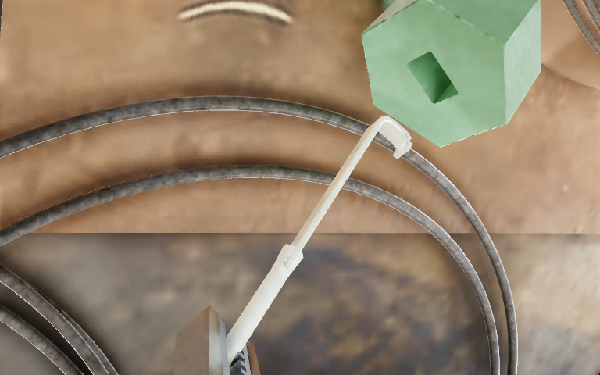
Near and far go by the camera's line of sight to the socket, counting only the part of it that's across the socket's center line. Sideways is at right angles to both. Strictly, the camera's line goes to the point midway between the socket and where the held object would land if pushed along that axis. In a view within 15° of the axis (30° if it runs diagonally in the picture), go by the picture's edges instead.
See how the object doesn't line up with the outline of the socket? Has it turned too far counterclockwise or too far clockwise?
counterclockwise

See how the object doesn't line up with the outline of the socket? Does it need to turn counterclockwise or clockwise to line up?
clockwise

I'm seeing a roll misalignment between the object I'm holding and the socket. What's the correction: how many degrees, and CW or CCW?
13° CW

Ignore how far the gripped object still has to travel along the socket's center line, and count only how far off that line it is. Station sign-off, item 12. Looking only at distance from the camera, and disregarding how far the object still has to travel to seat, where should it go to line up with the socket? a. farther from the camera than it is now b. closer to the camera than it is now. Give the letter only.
b

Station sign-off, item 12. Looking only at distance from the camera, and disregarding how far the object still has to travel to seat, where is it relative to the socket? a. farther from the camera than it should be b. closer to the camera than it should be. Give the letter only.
a

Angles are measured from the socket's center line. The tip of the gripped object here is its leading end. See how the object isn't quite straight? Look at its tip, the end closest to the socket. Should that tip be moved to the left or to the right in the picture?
Right

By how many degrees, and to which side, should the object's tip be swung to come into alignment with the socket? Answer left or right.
6 degrees, right

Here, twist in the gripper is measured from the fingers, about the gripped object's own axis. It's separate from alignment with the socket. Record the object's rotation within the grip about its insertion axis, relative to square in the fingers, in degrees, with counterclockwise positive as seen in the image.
+15°

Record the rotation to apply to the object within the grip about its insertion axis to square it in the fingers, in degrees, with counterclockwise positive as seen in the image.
-15°

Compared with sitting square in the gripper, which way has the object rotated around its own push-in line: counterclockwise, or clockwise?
It has rotated counterclockwise, by 15 degrees.

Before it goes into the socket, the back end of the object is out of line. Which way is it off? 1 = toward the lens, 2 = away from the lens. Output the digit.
2
